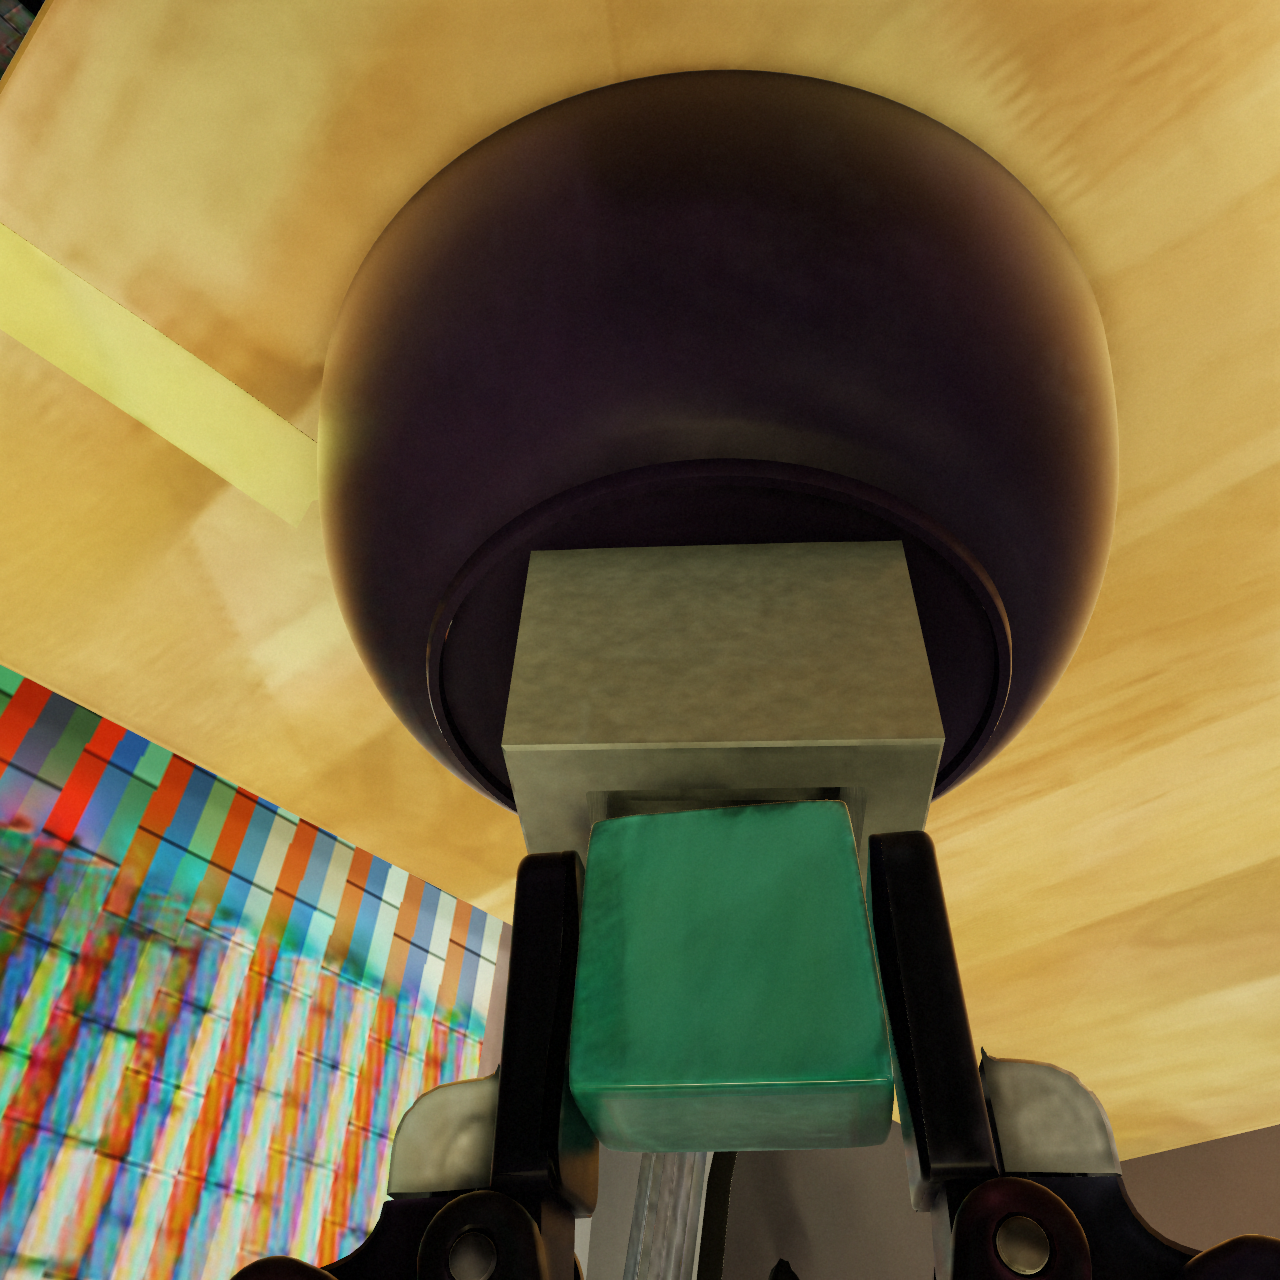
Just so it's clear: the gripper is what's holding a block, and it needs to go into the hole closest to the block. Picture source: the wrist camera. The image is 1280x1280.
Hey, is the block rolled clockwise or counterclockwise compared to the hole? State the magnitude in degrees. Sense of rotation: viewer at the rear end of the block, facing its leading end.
Counterclockwise, 6°

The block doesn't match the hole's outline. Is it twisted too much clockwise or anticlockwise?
anticlockwise

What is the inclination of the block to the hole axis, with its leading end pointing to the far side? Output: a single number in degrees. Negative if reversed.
-3

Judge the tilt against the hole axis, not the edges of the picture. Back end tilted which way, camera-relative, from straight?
Away from the camera.

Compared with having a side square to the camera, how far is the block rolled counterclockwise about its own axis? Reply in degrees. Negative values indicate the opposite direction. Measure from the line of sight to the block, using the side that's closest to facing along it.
5

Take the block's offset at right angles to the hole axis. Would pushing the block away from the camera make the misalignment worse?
No

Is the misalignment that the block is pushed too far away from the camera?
No
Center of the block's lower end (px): (727, 853)
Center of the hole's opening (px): (726, 851)
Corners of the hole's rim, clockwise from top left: (583, 790), (870, 786), (851, 904), (602, 906)
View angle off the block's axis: 60°
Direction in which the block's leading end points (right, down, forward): [0.02, -0.76, 0.65]

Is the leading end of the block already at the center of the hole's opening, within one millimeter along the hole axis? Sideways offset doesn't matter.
No
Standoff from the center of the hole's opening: 10.0 mm
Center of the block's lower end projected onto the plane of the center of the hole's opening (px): (725, 791)
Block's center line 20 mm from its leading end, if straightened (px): (732, 998)
